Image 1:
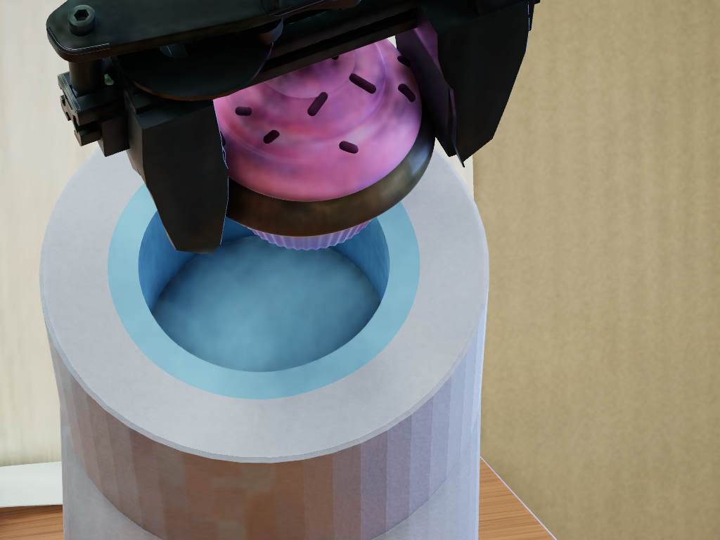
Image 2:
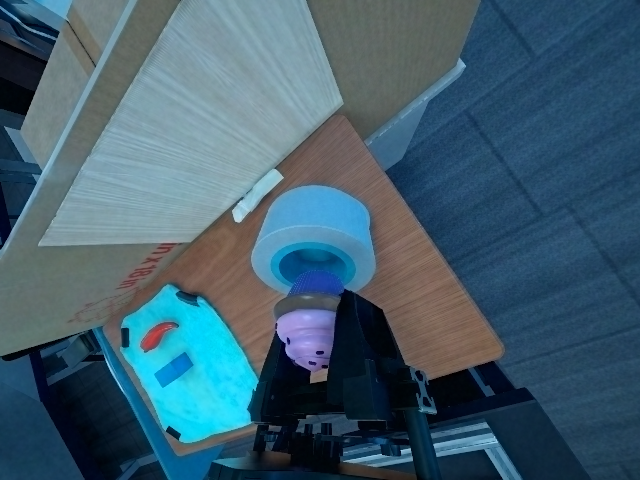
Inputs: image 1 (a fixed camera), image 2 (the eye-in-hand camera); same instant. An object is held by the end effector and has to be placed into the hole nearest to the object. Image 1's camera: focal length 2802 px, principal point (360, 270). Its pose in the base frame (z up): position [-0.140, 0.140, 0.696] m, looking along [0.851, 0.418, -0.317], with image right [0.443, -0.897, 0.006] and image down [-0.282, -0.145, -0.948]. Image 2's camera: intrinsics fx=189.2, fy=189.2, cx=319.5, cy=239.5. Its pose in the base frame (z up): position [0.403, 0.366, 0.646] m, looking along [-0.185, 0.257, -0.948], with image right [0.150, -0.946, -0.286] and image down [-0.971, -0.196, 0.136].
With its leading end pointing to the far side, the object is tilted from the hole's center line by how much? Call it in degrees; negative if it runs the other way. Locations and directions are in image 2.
+1
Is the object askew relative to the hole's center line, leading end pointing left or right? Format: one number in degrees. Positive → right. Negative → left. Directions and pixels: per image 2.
0
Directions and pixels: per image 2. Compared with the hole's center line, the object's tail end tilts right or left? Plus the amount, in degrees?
0 degrees
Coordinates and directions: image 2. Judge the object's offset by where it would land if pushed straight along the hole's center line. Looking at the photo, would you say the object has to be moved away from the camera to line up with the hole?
Yes
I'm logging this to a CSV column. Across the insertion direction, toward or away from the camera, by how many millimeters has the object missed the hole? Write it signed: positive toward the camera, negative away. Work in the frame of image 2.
11
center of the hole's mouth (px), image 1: (264, 262)
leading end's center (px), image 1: (306, 191)
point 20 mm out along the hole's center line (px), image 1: (261, 210)
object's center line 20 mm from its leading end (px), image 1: (305, 134)
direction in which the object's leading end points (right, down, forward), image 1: [-0.01, 0.54, 0.84]
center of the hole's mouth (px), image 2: (313, 271)
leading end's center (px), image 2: (318, 282)
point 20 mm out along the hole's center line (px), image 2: (311, 295)
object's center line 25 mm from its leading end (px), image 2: (317, 319)
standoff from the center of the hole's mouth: 16 mm
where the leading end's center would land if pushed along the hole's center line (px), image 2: (320, 263)
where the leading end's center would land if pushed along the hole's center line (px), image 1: (307, 233)
